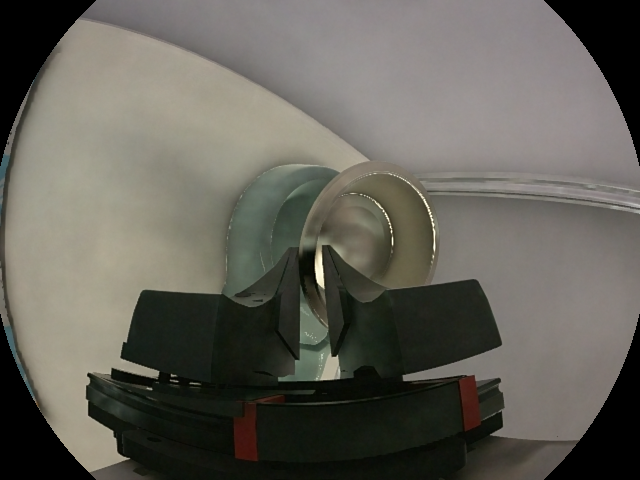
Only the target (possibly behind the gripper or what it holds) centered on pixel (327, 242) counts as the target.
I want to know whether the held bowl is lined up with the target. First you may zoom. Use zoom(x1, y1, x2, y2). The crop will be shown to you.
zoom(180, 170, 400, 390)
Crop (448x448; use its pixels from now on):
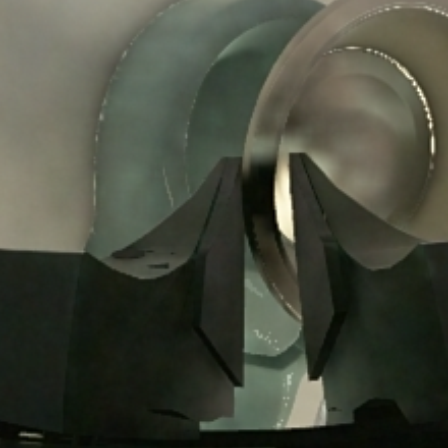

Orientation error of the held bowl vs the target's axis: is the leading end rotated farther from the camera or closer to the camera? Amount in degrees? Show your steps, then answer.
If it were straight, the held bowl would be seen about 50° from end-on
It's seen about 35° from end-on
Its rear end leans 50 - 35 = 15° closer to the camera, so its leading end points farther from the camera
=> Farther, 15°

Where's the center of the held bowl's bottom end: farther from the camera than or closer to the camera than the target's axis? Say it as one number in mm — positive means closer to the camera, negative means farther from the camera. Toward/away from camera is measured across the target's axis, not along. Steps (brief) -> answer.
Leading end at (354,156), target at (301,147)
Gap along the axis ≈ 32.9 mm
Pushed straight in, it lands at (302,147)
Its miss has a component of 1.2 px farther from the camera
Scale that way ≈ 1.53 px/mm
Offset = 1.2 / 1.53 = 0.8 mm
=> -0.8

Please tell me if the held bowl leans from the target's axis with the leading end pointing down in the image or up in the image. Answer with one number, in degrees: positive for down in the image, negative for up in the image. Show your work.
Leading end at (354,156)
30 mm back along its center line: (399,167)
If it were straight, that would be at (412,166)
The difference has a component of 2.9 px down in the image
At about 2.64 px/mm, that's 2.9 / 2.64 = 1.1 mm
Its rear end leans asin(1.1 / 30) = 2° that way, so its leading end points up in the image
=> -2

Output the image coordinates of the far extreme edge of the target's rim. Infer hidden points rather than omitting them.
(379,161)

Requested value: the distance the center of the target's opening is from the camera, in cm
22.0 cm
